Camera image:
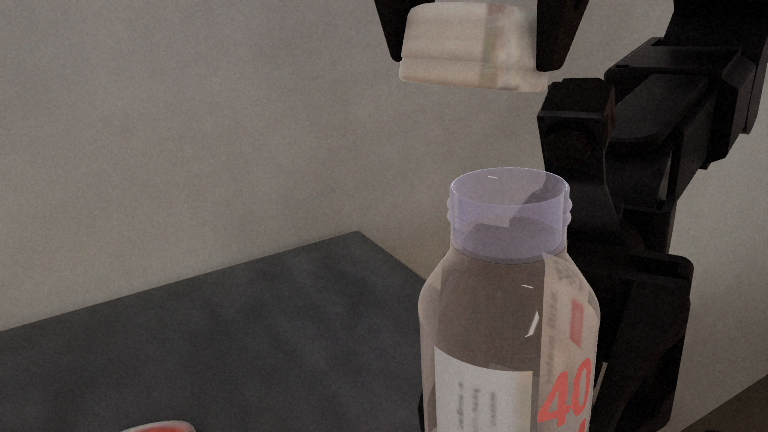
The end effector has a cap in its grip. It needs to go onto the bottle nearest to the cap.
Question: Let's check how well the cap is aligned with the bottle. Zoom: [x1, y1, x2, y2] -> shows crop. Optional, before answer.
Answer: [310, 0, 650, 340]
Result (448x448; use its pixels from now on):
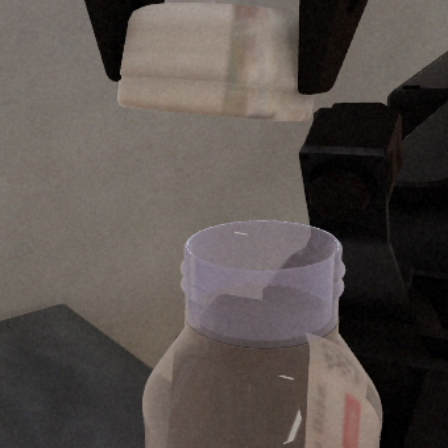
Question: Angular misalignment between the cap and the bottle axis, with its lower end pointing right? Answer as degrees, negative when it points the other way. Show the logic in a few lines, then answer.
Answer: Lower end at (211, 114)
20 mm back along its center line: (223, 17)
If it were straight, that would be at (210, 16)
The difference has a component of 12.1 px right
At about 4.85 px/mm, that's 12.1 / 4.85 = 2.5 mm
Its top leans asin(2.5 / 20) = 7° that way, so its lower end points left
=> -7
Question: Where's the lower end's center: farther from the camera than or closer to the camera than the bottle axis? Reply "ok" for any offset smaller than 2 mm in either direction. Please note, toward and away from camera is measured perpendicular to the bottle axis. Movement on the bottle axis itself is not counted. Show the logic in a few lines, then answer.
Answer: Lower end at (211, 114), bottle at (261, 243)
Gap along the axis ≈ 28.6 mm
Pushed straight on, it lands at (212, 238)
Its miss has a component of 5.2 px farther from the camera
Scale that way ≈ 1.43 px/mm
Offset = 5.2 / 1.43 = 3.6 mm
=> Farther
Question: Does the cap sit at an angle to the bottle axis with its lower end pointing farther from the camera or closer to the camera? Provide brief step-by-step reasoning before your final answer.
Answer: If it were straight, the cap would be seen about 81° from end-on
It's seen about 89° from end-on
Its top leans 89 - 81 = 8° farther from the camera, so its lower end points closer to the camera
=> Closer
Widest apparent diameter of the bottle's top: 158 px
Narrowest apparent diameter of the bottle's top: 52 px
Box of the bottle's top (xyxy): [183, 219, 342, 271]
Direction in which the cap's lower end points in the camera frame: [-0.08, 0.96, 0.26]
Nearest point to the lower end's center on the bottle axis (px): (263, 115)
